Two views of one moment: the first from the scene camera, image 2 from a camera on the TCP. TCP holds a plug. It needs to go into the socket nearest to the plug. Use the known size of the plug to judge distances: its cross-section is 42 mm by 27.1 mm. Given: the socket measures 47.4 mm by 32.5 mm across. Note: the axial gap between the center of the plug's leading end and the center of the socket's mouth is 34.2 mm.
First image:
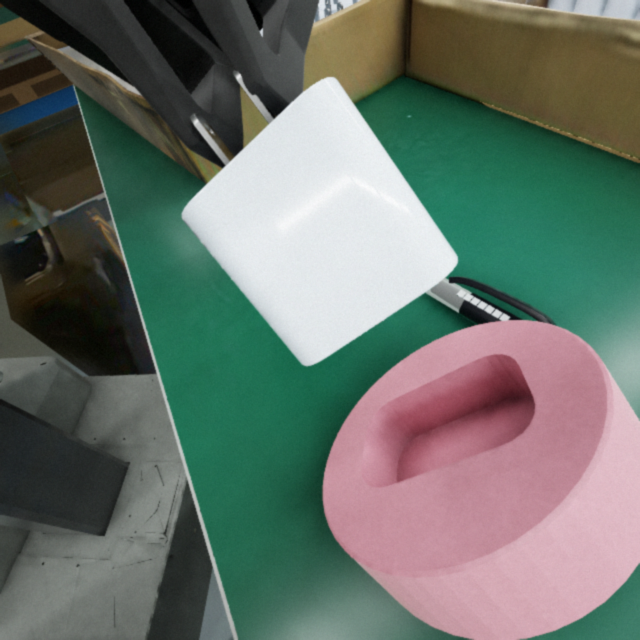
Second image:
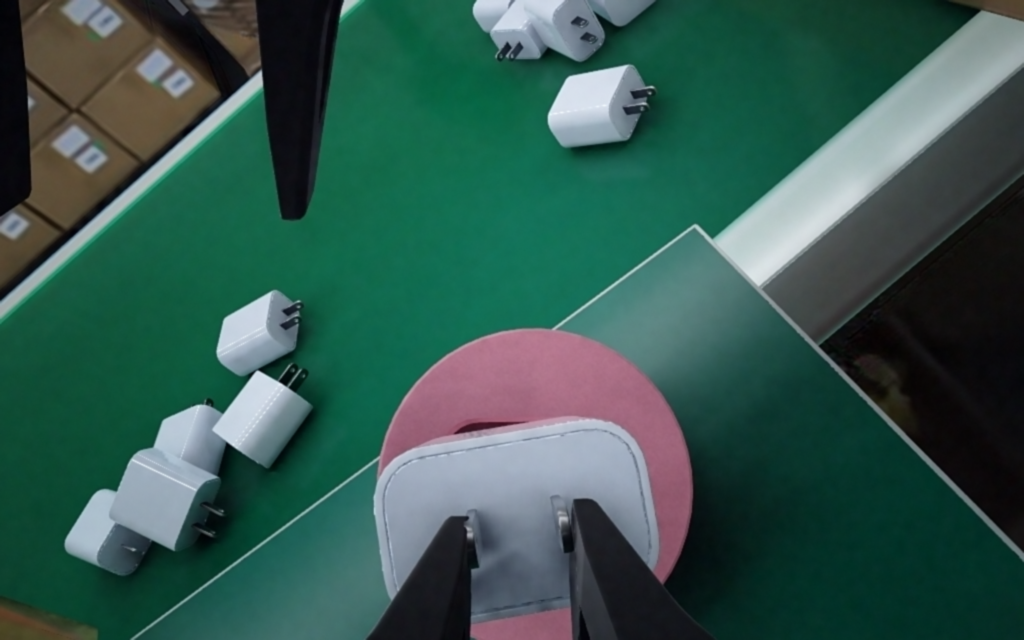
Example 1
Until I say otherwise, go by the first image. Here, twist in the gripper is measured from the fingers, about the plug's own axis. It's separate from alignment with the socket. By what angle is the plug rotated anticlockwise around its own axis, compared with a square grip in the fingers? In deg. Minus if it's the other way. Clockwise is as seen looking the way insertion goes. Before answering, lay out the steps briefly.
Across its leading end, its midline runs from (308, 354) to (454, 255)
Square in the fingers, that would run from (311, 348) to (456, 258)
So it's rolled about 9° anticlockwise
=> 9
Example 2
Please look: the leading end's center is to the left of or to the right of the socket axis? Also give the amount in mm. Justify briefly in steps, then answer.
Leading end at (376, 308), socket at (436, 417)
Gap along the axis ≈ 34.2 mm
Pushed straight in, it lands at (454, 406)
Its miss has a component of 21.1 px to the right
Scale that way ≈ 3.84 px/mm
Offset = 21.1 / 3.84 = 5.5 mm
=> Right, 5.5 mm
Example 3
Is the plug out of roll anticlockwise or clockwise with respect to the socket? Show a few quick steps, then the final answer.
Across its leading end, its midline runs from (308, 354) to (454, 255)
Matched to the socket, that would run from (311, 348) to (456, 258)
So it's rolled about 9° anticlockwise
=> Anticlockwise
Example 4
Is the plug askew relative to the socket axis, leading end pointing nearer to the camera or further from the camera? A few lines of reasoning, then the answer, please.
If it were straight, the plug would be seen about 72° from end-on
It's seen about 76° from end-on
Its back end leans 76 - 72 = 4° further from the camera, so its leading end points nearer to the camera
=> Nearer
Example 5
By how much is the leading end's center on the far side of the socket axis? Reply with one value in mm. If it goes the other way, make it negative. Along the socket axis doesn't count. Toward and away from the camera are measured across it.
-0.7
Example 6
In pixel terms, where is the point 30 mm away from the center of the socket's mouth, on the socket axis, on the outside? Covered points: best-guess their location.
(368, 334)
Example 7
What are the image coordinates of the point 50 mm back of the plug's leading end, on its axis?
(240, 127)
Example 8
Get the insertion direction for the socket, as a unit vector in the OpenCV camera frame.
[0.63, 0.74, 0.24]
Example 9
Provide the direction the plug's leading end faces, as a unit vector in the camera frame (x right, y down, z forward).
[0.61, 0.77, 0.17]
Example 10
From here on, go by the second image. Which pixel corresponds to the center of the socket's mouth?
(535, 483)
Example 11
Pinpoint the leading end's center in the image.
(513, 492)
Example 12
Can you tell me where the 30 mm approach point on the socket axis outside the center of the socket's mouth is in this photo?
(539, 485)
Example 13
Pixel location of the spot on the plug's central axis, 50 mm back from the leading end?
(517, 530)
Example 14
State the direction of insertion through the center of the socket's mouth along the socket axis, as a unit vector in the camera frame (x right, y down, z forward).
[0.00, 0.19, 0.98]
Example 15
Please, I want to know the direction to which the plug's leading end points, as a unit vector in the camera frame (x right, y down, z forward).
[-0.01, 0.11, 0.99]
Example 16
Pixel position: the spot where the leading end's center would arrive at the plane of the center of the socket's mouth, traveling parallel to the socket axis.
(513, 489)
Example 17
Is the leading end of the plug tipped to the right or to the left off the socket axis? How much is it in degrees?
0 deg
